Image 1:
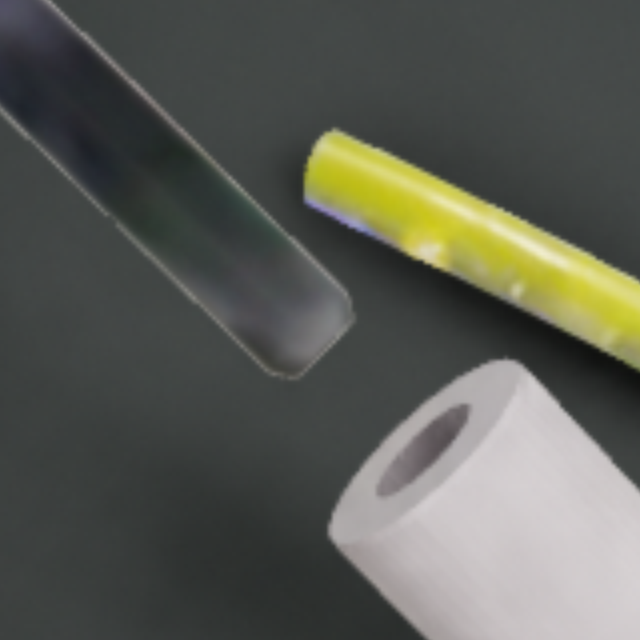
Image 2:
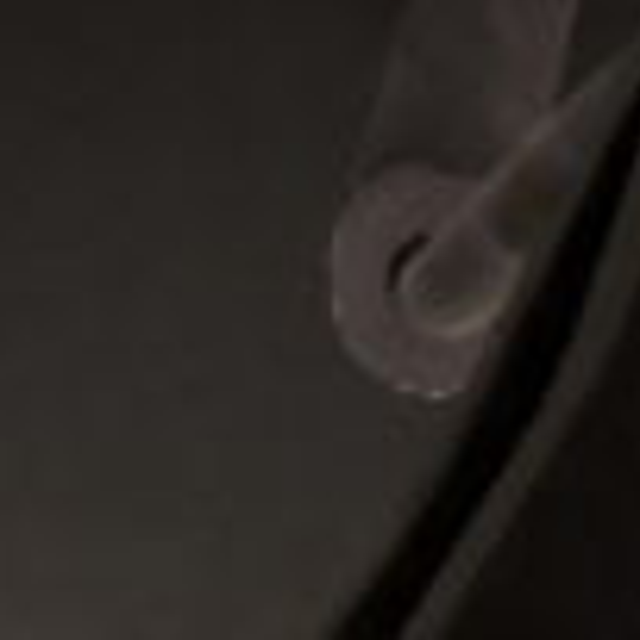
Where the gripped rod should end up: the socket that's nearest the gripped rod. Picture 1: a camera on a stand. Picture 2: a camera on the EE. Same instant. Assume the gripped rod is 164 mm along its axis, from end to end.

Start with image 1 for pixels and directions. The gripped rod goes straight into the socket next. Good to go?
Not yet. Swing the gripped rod's tail end 15 degrees toward the camera, pivoting on its leading end. Shift the gripped rod 0.7 mm away from the camera. Then push it straight in.

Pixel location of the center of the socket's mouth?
(423, 450)

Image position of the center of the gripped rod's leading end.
(325, 349)

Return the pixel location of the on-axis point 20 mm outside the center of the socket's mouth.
(227, 246)

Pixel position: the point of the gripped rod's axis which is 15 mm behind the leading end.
(168, 196)

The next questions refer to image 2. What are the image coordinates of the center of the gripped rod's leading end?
(439, 298)

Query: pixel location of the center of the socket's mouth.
(439, 282)

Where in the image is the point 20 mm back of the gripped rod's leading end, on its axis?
(488, 253)

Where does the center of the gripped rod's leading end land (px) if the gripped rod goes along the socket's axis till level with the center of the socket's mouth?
(433, 288)

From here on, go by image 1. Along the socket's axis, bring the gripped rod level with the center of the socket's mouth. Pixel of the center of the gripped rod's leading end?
(424, 452)
